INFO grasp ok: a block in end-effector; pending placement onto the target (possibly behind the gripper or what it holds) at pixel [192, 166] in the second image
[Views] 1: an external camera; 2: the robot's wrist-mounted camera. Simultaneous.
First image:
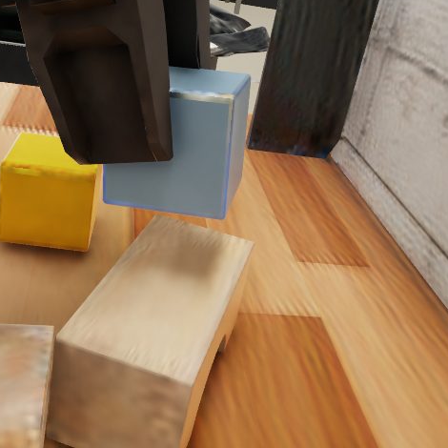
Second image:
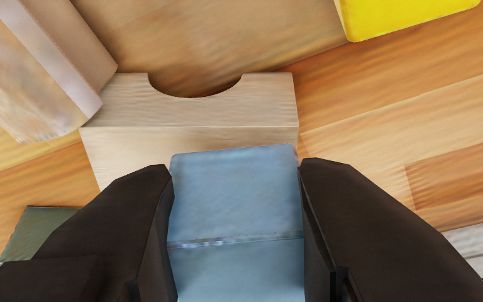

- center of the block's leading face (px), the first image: (176, 192)
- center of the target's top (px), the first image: (171, 280)
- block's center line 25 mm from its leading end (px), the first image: (182, 95)
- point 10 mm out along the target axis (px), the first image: (177, 245)
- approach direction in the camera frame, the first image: [-0.18, 0.90, 0.41]
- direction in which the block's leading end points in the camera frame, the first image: [-0.07, 0.94, 0.34]
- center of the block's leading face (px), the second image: (238, 194)
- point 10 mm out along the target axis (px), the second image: (188, 191)
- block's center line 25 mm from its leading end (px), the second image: (241, 273)
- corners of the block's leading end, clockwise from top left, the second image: (170, 152), (295, 140), (297, 229), (190, 239)
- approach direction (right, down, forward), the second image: [0.02, -0.67, 0.74]
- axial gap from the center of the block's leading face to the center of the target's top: 16.3 mm
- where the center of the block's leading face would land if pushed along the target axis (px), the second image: (240, 151)
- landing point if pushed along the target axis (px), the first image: (167, 246)
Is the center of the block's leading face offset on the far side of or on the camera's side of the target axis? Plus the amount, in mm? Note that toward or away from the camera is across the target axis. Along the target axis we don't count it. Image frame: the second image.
camera's side, 7.8 mm
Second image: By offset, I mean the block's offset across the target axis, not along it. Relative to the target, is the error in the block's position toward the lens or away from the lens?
Toward the lens
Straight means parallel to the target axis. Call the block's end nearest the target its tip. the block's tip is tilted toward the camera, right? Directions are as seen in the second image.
no
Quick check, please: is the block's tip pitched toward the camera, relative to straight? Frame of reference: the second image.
No
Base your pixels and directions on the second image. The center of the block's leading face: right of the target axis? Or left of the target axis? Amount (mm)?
right, 13.4 mm
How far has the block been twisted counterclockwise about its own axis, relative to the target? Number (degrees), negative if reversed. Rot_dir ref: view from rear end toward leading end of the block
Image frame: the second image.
4
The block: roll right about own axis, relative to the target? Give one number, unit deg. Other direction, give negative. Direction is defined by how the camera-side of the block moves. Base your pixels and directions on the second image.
-4
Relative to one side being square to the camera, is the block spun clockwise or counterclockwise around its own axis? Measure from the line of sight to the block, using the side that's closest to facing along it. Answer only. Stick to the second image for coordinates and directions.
counterclockwise
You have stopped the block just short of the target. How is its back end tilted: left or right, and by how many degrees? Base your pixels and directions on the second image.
Right, 2°
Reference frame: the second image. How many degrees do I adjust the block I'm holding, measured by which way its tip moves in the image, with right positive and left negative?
2°
